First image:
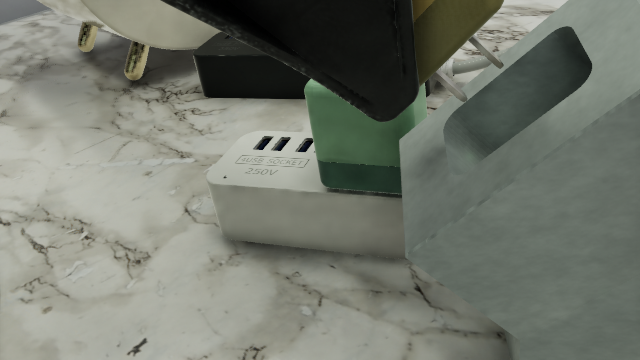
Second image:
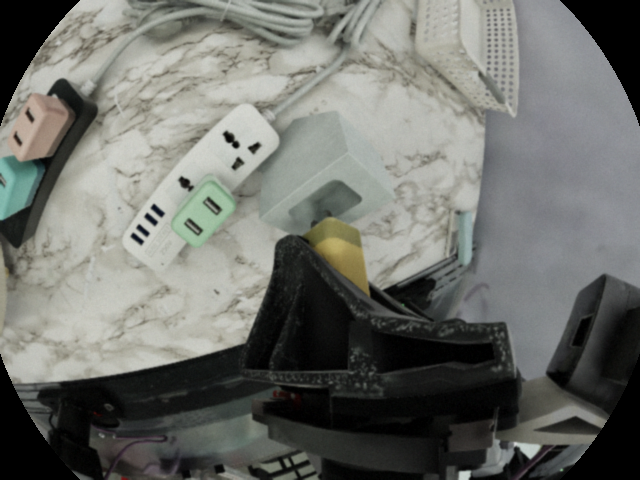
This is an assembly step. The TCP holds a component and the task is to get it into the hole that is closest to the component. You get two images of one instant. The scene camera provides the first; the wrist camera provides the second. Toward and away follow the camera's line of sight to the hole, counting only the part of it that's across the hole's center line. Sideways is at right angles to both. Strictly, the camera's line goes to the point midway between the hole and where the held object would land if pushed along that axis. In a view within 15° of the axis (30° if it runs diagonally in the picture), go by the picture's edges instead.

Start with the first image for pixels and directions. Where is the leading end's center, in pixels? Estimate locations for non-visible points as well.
(482, 82)

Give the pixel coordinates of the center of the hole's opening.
(509, 100)

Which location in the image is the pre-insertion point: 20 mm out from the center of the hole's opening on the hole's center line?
(459, 54)

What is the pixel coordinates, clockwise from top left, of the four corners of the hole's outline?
(441, 121), (567, 19), (598, 74), (450, 183)

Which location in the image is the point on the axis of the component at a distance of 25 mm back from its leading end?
(416, 22)

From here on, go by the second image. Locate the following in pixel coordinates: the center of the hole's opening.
(324, 206)

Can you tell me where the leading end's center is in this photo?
(321, 216)

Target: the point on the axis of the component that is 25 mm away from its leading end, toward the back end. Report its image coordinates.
(323, 250)

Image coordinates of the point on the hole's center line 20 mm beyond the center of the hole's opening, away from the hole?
(327, 231)

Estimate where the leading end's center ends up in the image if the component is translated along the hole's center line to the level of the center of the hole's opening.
(320, 206)

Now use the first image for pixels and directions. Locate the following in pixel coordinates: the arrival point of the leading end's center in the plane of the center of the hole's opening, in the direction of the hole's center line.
(502, 100)

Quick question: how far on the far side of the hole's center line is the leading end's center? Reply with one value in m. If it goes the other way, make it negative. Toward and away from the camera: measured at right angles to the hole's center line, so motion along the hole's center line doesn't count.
0.0027

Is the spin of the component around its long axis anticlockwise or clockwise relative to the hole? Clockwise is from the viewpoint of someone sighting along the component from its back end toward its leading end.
anticlockwise

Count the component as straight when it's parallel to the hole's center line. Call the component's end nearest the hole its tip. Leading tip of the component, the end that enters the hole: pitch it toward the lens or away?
Away

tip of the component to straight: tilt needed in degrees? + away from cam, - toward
+1.6°

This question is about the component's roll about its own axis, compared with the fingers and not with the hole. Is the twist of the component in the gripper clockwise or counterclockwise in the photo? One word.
counterclockwise

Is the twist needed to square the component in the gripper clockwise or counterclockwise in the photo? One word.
clockwise
